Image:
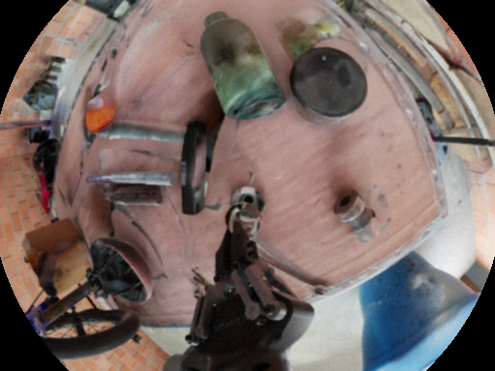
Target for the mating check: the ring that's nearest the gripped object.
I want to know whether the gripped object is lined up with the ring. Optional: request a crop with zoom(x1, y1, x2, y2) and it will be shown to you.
zoom(190, 160, 290, 260)
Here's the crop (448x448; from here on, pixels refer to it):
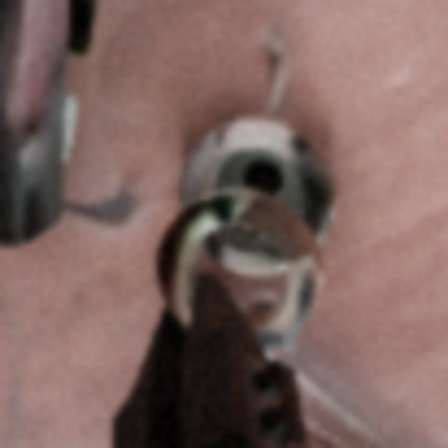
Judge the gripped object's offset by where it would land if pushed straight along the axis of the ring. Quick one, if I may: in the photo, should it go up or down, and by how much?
Up, 14.1 mm
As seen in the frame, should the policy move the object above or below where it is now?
Above
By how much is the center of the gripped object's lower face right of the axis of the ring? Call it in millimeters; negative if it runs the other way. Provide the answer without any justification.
-0.1
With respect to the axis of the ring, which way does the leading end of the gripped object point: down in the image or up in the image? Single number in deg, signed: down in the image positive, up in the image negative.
5.1
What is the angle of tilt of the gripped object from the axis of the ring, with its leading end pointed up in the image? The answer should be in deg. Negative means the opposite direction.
-5.1
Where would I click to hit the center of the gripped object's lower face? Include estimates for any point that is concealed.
(246, 265)
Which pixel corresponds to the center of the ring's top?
(252, 201)
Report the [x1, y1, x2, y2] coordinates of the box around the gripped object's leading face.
[172, 187, 324, 339]
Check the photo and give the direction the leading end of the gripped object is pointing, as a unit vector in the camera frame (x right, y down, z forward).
[0.27, -0.10, 0.96]
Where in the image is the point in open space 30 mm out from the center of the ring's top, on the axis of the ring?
(214, 244)
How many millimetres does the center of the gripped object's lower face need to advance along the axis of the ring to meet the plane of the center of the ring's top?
Can't tell exactly from this far: probably 0 to 10 mm. A closer look would help.
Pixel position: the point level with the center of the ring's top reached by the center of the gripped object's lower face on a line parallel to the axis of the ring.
(252, 256)
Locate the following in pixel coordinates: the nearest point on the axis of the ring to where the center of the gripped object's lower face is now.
(246, 208)
